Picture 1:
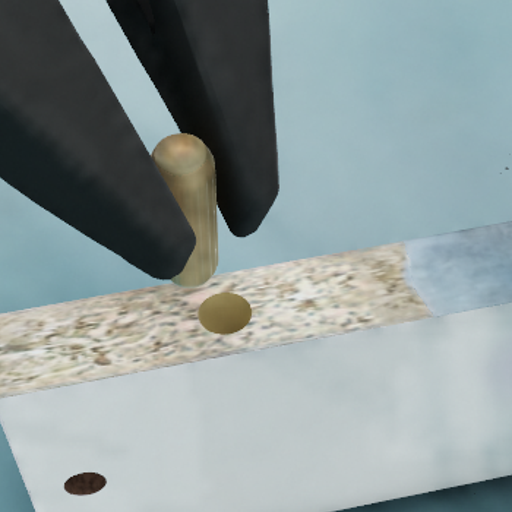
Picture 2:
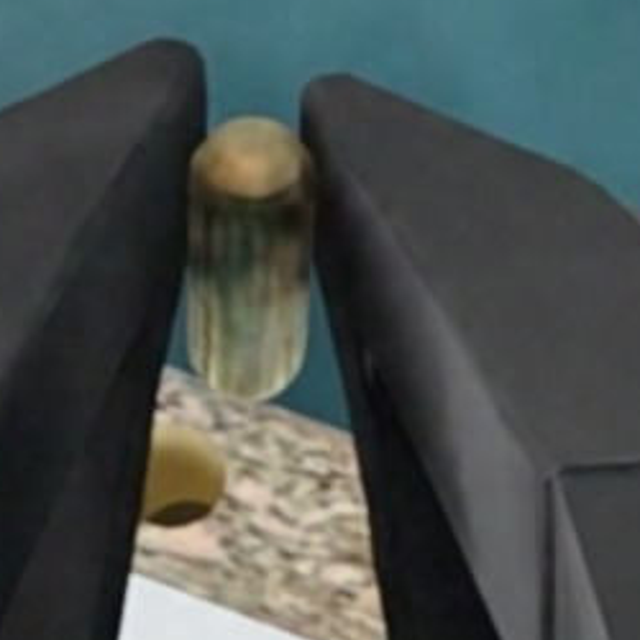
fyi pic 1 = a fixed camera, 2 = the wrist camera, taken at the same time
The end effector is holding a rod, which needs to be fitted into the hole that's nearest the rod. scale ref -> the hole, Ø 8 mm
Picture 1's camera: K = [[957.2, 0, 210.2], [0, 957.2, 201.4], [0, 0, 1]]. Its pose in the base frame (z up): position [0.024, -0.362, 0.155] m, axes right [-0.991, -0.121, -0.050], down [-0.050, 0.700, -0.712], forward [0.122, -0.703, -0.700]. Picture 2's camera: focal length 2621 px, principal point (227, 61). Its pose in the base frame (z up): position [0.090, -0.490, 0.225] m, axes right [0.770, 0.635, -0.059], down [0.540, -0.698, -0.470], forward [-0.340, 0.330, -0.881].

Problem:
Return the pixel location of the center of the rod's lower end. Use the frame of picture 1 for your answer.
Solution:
(190, 269)

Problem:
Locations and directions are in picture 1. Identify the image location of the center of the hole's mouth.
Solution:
(224, 313)

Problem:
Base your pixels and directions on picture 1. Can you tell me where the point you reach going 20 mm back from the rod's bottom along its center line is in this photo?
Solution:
(182, 179)

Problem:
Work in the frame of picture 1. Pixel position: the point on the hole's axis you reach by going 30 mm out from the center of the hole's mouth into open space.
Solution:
(215, 164)

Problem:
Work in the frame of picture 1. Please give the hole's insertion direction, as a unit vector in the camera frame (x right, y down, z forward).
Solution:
[0.05, 0.71, 0.70]

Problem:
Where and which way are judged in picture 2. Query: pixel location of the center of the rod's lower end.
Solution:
(245, 363)

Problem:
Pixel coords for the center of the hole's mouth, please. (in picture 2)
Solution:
(171, 476)

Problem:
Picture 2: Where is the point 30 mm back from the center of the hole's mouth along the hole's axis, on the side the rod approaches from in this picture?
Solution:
(134, 318)

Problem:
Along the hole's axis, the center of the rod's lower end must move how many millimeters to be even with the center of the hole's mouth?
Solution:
16.1 mm

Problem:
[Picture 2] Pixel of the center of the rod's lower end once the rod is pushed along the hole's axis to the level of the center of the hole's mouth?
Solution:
(257, 444)

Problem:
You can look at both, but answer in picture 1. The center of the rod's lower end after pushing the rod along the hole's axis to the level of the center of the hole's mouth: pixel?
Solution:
(197, 342)

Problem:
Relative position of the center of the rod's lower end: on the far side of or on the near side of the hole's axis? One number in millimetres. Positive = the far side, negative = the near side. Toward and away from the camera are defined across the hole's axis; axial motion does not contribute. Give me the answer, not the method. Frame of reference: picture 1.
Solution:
-5.0

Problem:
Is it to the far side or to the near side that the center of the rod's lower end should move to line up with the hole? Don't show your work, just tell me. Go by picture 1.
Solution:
Far side

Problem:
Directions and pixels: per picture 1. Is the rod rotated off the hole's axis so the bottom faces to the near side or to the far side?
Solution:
Far side

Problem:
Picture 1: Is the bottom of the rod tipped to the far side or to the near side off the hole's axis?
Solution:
Far side

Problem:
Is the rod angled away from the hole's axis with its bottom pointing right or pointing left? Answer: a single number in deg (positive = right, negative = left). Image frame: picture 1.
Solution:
-1

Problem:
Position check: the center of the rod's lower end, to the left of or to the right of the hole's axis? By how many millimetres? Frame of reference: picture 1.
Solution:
Left, 4.4 mm

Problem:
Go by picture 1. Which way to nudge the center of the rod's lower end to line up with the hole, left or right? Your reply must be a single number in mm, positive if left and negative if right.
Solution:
-4.4
